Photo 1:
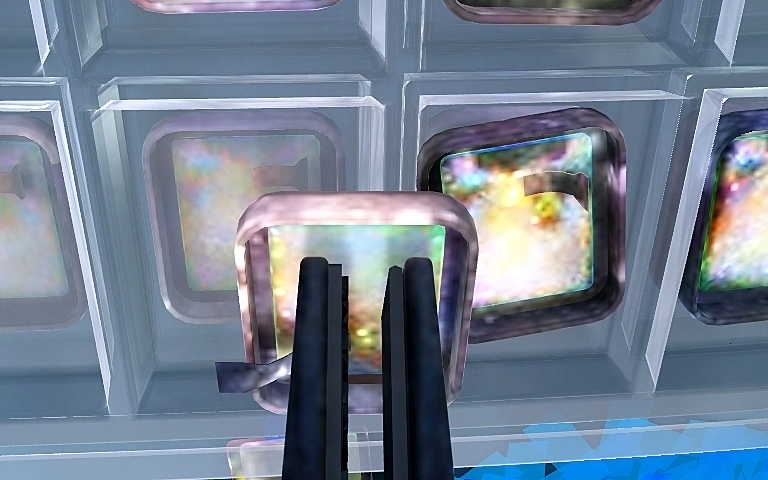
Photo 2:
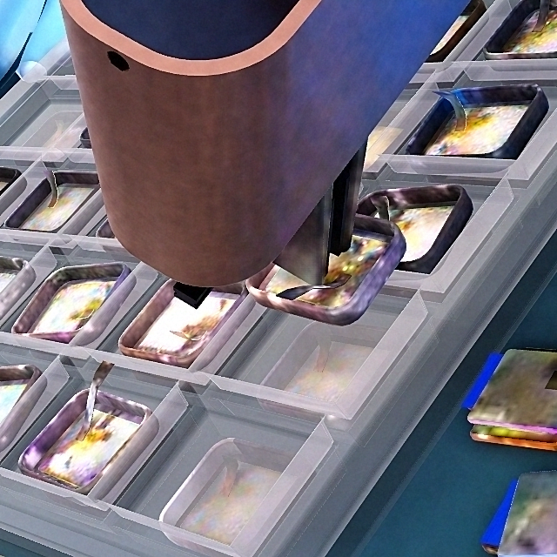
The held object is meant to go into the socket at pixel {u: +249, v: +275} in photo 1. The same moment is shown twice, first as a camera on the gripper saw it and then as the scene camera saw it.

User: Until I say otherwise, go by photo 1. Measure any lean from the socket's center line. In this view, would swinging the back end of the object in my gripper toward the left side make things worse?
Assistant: Yes

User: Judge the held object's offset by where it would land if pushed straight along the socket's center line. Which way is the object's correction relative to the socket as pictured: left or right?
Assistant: Left

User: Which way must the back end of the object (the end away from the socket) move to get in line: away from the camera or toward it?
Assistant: Toward it

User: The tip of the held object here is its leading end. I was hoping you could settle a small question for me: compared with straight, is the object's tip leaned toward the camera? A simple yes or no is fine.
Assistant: Yes

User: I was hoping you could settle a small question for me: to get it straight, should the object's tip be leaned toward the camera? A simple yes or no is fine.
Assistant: No
